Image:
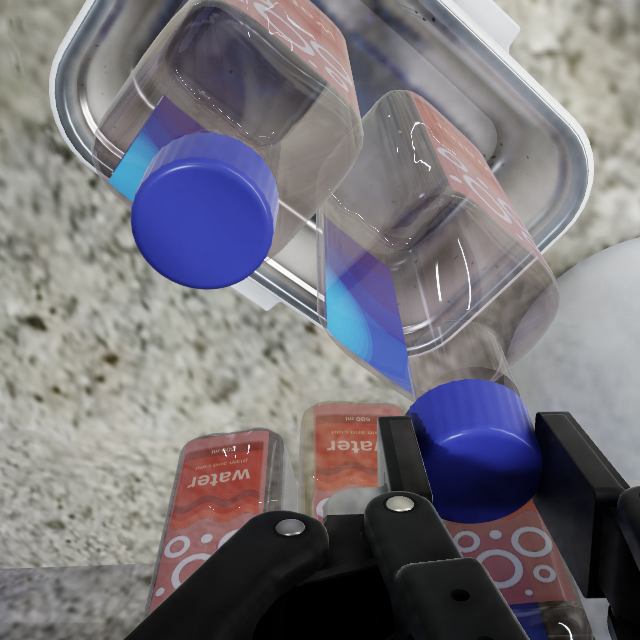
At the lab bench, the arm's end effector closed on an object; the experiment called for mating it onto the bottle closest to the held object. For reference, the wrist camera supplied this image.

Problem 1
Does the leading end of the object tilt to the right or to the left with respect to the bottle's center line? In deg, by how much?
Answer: 1° right

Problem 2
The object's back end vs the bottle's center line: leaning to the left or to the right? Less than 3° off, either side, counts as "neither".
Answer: neither

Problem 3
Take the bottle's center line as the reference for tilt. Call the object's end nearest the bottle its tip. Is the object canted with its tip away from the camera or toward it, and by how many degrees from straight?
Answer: Tip toward the camera, 2°
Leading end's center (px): (464, 429)
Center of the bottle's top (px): (468, 409)
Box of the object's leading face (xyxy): [400, 378, 530, 476]
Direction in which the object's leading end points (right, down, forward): [0.00, -0.55, 0.84]
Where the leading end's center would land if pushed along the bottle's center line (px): (460, 412)
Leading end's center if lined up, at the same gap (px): (473, 426)
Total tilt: 2°
